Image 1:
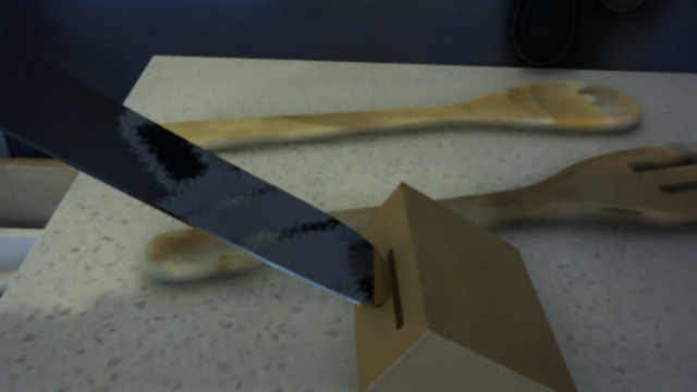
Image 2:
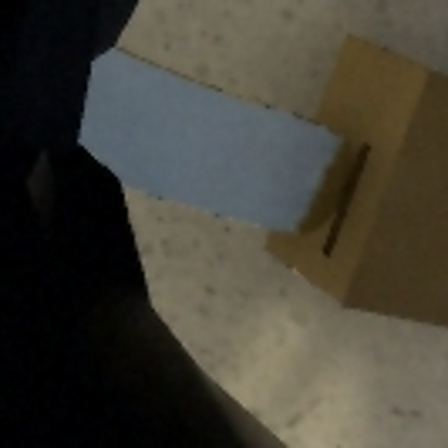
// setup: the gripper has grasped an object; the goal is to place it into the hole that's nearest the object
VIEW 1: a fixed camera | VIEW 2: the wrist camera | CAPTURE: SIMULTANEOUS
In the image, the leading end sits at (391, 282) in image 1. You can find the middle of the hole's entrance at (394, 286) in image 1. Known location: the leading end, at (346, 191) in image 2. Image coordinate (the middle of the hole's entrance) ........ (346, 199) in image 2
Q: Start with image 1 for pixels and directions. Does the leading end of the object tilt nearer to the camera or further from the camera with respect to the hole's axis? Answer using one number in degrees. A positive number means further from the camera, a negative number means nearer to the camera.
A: 0

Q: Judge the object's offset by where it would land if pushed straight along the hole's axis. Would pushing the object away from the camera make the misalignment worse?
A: Yes

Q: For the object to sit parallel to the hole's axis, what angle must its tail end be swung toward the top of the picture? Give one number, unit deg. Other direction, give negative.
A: 0
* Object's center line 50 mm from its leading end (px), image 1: (218, 198)
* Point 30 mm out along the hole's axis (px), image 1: (295, 236)
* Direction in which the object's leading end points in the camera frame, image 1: [0.83, 0.44, 0.34]
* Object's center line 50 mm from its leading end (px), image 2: (210, 152)
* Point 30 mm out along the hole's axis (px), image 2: (269, 176)
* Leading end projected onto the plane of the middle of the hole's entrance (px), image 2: (347, 191)
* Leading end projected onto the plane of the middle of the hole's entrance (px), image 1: (392, 283)
